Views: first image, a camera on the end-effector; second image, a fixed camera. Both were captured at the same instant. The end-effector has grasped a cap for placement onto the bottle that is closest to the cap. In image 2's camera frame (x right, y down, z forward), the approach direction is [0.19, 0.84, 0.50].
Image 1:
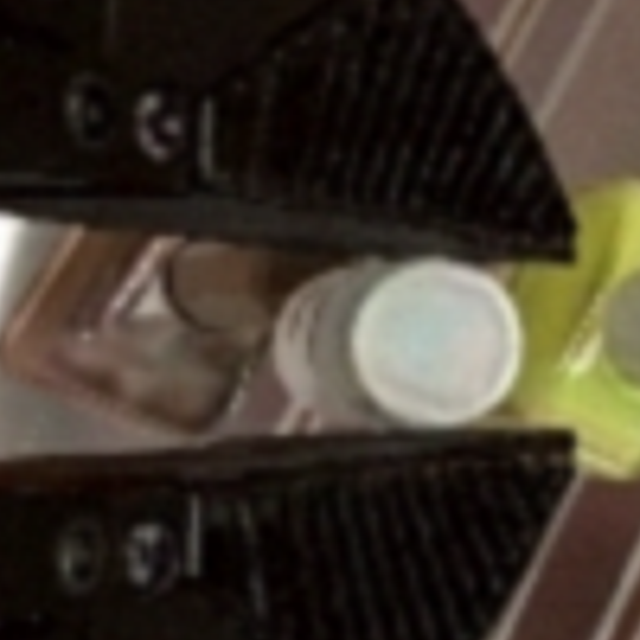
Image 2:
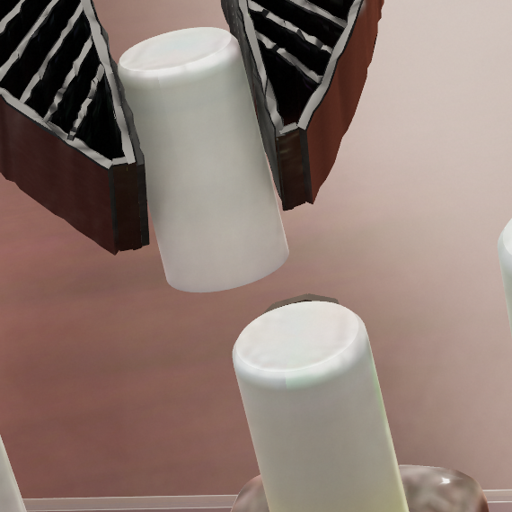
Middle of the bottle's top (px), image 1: [308, 276]
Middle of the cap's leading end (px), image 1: [357, 346]
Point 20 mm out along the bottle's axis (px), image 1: [381, 273]
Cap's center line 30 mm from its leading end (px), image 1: [437, 343]
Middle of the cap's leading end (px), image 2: [227, 264]
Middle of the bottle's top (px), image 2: [298, 319]
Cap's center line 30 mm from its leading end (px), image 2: [175, 48]
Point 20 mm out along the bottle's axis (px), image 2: [267, 189]
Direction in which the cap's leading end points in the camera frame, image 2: [0.21, 0.90, 0.38]
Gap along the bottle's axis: 11.5 mm
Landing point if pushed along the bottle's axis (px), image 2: [246, 338]
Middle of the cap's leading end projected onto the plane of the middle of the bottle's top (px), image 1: [316, 345]

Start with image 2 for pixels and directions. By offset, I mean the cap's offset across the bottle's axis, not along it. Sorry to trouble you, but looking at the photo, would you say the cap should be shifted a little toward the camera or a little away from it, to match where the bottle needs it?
away

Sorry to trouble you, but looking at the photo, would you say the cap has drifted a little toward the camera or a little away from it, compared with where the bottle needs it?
toward

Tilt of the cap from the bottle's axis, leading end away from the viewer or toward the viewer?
Toward

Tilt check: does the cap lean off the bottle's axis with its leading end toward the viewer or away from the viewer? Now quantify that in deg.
Toward, 8°
